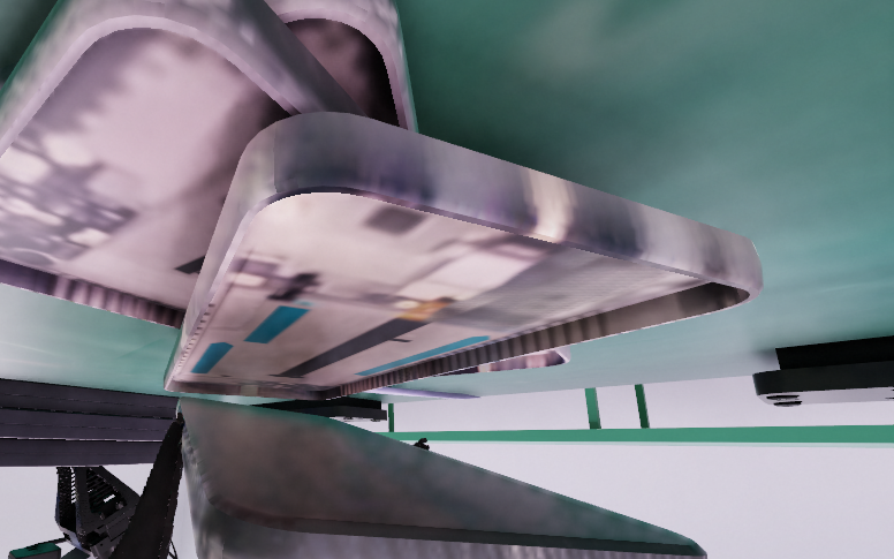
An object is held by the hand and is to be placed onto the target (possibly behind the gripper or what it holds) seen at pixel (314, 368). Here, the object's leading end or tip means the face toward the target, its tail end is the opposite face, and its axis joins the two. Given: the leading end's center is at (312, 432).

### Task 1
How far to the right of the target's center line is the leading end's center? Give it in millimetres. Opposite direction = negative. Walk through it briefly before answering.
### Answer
Leading end at (312, 432), target at (314, 368)
Gap along the axis ≈ 17.6 mm
Pushed straight on, it lands at (312, 375)
Its miss has a component of 1.9 px to the left
Scale that way ≈ 3.33 px/mm
Offset = 1.9 / 3.33 = 0.6 mm
=> -0.6

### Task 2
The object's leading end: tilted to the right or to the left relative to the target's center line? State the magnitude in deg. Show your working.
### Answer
Leading end at (312, 432)
10 mm back along its center line: (306, 465)
If it were straight, that would be at (311, 466)
The difference has a component of 4.8 px to the left
At about 3.32 px/mm, that's 4.8 / 3.32 = 1.4 mm
Its tail end leans asin(1.4 / 10) = 8° that way, so its leading end points to the right
=> right, 8°

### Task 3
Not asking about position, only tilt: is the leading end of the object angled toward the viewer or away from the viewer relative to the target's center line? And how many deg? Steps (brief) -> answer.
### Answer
If it were straight, the object would be seen about 88° from end-on
It's seen about 96° from end-on
Its tail end leans 96 - 88 = 8° away from the viewer, so its leading end points toward the viewer
=> toward, 8°

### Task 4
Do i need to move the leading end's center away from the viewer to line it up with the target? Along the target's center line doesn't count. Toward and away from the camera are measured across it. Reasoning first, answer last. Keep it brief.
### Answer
Leading end at (312, 432), target at (314, 368)
Gap along the axis ≈ 17.6 mm
Pushed straight on, it lands at (312, 375)
Its miss has a component of 7.0 px away from the viewer
Scale that way ≈ 0.56 px/mm
Offset = 7.0 / 0.56 = 12.5 mm
=> no

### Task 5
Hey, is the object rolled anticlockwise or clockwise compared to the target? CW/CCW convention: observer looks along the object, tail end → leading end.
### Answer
anticlockwise

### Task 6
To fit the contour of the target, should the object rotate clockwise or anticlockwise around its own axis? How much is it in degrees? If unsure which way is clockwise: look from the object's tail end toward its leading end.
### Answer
clockwise, 2°
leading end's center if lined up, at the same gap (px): (314, 430)
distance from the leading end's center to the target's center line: 12.4 mm
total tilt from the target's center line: 11°
